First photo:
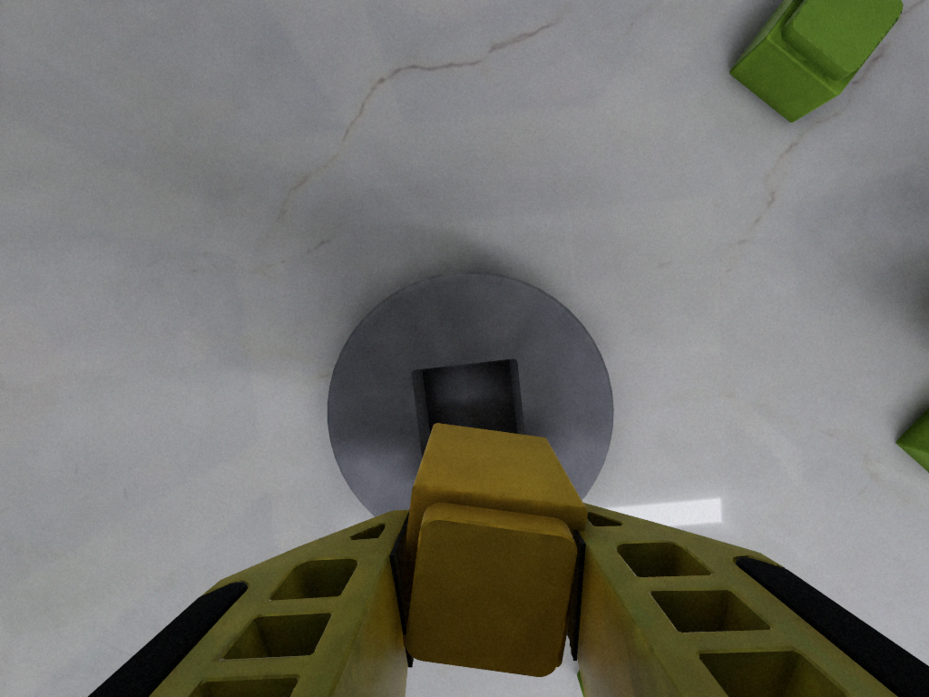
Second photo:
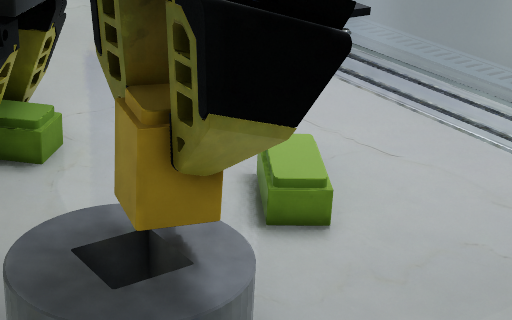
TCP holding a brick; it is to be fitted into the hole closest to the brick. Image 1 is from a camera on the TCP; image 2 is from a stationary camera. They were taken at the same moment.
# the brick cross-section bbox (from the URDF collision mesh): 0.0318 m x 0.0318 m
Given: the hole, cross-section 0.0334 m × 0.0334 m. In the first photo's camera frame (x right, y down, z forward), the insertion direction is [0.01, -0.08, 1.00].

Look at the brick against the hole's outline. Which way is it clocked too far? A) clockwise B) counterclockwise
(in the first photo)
A
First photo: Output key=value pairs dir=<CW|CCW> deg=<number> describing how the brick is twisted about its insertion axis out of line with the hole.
dir=CW deg=14
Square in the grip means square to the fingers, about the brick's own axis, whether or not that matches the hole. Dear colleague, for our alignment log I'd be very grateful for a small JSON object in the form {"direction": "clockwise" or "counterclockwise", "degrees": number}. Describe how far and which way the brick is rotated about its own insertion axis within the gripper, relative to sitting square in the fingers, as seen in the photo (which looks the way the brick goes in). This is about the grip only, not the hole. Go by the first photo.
{"direction": "clockwise", "degrees": 10}
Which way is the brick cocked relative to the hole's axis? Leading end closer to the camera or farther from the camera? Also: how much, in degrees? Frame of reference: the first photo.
closer, 1 degree
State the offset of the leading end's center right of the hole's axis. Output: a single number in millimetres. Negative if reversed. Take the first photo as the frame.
3
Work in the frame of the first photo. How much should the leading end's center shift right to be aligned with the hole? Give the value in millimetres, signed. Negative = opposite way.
-3
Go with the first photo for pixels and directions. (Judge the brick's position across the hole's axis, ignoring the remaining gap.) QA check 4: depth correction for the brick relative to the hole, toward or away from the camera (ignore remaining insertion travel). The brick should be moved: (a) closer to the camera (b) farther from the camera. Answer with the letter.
a
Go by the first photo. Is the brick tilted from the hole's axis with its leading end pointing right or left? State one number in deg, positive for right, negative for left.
1
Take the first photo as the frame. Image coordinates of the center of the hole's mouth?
[469, 416]
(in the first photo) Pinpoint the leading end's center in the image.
[482, 484]
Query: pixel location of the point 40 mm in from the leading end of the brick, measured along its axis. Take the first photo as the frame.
[489, 585]
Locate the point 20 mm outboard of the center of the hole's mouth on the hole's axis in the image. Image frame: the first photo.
[470, 435]
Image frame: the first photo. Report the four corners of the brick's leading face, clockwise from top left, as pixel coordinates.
[433, 422], [547, 437], [530, 545], [419, 530]
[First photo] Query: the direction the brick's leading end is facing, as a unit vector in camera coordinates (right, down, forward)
[0.02, -0.10, 0.99]
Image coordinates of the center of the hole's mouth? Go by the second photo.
[131, 256]
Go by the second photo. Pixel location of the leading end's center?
[166, 206]
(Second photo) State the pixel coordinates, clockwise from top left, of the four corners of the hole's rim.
[69, 249], [148, 227], [195, 263], [112, 290]
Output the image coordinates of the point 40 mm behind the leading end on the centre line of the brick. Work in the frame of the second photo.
[169, 105]
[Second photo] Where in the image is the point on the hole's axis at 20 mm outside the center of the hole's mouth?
[131, 207]
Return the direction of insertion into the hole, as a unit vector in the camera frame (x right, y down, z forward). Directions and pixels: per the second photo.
[-0.05, 0.92, 0.39]
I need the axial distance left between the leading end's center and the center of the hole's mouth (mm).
15 mm
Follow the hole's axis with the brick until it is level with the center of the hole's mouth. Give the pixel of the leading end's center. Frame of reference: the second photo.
[166, 243]
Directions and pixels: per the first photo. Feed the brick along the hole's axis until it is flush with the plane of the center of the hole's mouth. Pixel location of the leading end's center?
[481, 463]
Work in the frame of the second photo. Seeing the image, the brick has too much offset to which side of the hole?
The right
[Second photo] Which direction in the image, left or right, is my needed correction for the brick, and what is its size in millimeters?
Left, 13 mm
